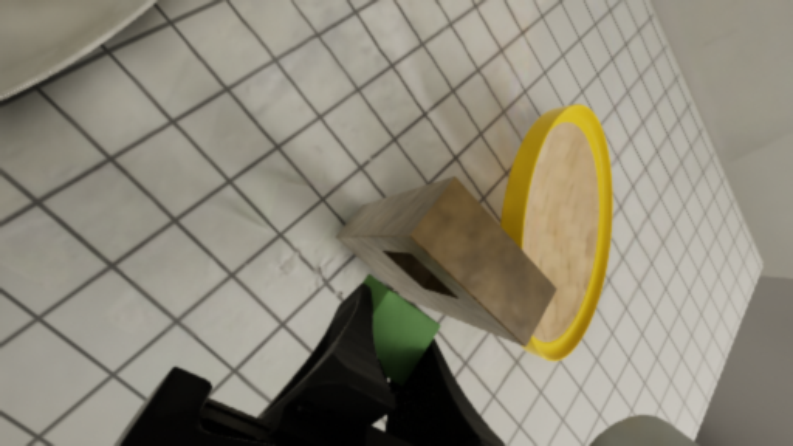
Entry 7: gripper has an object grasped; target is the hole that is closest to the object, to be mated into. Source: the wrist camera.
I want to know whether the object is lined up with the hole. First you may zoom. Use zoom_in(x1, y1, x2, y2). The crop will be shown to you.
zoom_in(360, 220, 520, 380)
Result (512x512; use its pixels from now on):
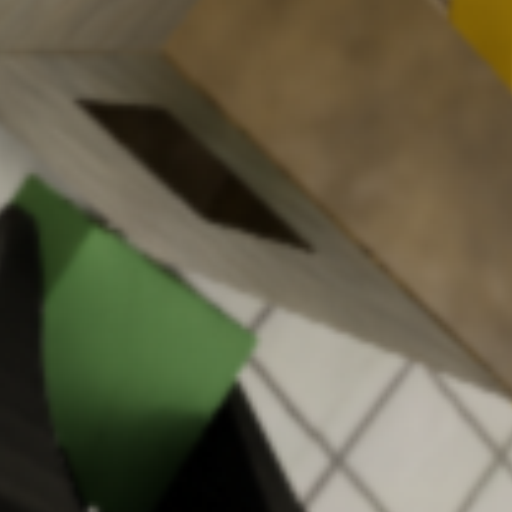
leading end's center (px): (137, 249)
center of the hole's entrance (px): (186, 171)
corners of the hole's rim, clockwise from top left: (70, 98), (165, 107), (320, 255), (203, 220)
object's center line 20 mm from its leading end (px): (65, 357)
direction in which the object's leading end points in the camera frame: [0.57, -0.81, 0.16]
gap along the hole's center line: 14 mm
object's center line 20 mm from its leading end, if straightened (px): (61, 355)
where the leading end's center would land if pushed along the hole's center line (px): (186, 179)
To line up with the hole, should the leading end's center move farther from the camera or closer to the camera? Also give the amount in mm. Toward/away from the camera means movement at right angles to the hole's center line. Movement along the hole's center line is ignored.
Can't tell exactly from this view: probably between 7 mm closer and 8 mm farther. I'd look again from closer, or from another side.
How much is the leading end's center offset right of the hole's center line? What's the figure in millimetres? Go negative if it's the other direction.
1
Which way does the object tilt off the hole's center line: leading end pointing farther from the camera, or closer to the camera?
closer
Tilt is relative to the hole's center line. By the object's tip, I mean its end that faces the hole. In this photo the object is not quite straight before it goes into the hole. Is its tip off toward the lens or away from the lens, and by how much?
Toward the lens, 9°
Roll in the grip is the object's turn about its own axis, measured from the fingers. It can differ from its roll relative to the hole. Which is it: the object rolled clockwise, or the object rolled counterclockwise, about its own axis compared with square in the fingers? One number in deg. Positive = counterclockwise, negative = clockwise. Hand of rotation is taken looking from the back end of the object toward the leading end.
1
